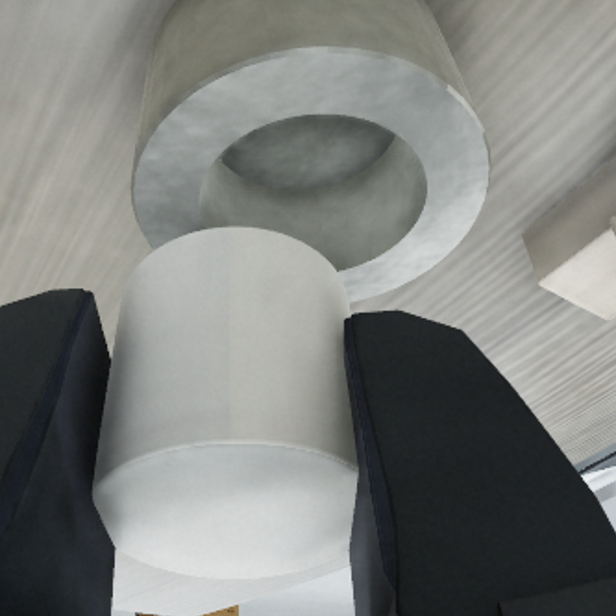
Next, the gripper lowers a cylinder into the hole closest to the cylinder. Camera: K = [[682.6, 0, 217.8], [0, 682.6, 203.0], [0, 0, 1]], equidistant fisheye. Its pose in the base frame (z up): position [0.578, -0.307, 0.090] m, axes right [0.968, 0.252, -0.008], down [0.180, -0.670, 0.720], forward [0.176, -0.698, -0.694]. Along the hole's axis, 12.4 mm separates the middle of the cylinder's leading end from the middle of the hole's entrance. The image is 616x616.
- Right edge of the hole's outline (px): (426, 196)
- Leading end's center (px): (234, 315)

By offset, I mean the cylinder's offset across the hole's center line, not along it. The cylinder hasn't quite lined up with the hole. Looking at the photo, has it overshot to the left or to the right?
It has overshot to the left.
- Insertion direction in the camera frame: [0.01, -0.72, 0.69]

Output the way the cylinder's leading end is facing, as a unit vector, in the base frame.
[0.05, -0.18, -0.98]

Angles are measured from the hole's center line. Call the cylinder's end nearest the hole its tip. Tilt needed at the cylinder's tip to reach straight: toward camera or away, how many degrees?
Toward, 11°

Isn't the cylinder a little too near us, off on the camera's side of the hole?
No

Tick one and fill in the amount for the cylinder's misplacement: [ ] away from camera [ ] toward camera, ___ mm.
Away from camera, 6.5 mm
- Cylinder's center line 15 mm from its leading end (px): (235, 408)
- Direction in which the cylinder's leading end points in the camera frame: [0.01, -0.58, 0.81]
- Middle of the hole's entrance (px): (314, 204)

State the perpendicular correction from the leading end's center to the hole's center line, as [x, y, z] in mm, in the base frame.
[8.2, 10.0, 0.0]

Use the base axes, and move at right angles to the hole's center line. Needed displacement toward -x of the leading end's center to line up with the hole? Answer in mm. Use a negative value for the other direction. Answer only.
-8.2

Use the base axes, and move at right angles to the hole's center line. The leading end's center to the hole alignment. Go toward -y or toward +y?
+y
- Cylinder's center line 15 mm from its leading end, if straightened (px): (235, 421)
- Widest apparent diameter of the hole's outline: 229 px
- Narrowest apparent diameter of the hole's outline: 160 px
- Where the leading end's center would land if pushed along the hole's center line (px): (234, 241)
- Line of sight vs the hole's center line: 47°
